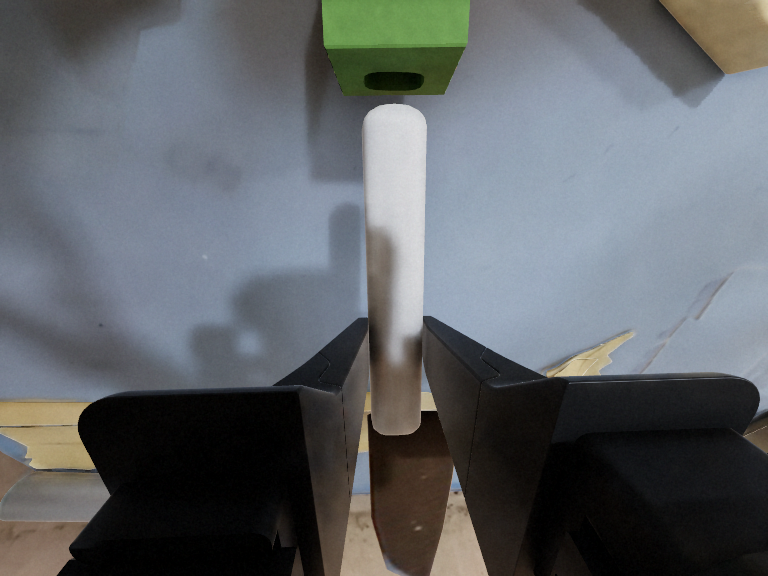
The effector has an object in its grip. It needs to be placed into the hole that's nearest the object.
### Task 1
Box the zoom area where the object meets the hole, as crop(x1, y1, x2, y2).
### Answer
crop(180, 0, 540, 360)
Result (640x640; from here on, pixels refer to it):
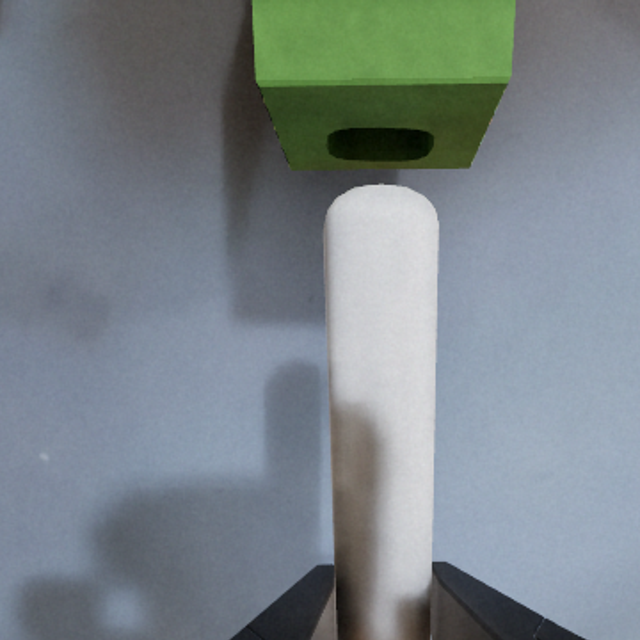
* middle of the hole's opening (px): (380, 145)
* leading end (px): (380, 187)
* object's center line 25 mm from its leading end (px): (380, 341)
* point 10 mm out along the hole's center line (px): (379, 203)
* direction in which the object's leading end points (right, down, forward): [-0.01, -0.97, -0.26]
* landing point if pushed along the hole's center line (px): (380, 107)
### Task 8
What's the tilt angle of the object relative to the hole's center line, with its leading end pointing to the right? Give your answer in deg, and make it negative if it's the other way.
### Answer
-1
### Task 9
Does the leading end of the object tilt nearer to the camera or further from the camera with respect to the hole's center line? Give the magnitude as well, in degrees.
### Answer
1 degree nearer
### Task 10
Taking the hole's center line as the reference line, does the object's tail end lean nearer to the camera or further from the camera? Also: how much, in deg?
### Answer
1 degree further
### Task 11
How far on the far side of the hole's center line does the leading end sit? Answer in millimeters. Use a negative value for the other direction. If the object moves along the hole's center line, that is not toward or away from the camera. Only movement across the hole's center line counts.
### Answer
-14.1
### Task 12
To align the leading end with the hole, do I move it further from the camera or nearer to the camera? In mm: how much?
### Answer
14.1 mm further
